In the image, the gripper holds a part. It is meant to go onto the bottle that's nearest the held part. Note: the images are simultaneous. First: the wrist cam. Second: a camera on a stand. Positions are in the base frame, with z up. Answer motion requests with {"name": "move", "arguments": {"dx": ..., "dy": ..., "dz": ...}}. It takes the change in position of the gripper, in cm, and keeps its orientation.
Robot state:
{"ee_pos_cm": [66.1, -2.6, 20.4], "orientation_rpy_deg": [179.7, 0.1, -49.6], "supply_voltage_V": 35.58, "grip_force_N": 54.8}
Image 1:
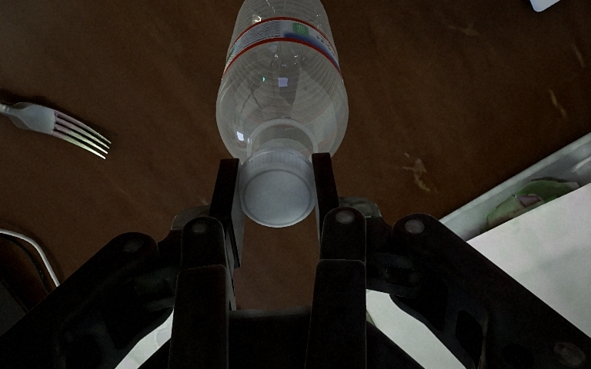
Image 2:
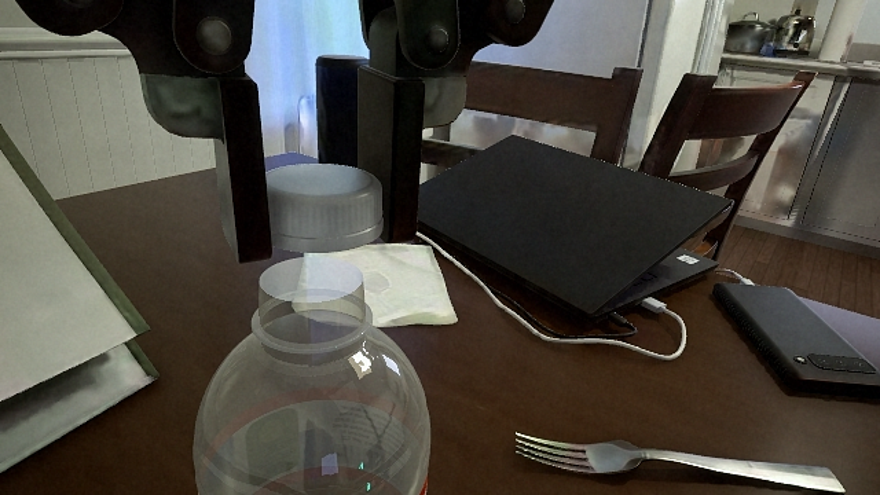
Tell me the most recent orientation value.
[179.7, 0.1, -49.6]
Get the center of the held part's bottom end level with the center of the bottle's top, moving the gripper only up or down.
{"name": "move", "arguments": {"dx": 0.0, "dy": 0.0, "dz": -1.4}}
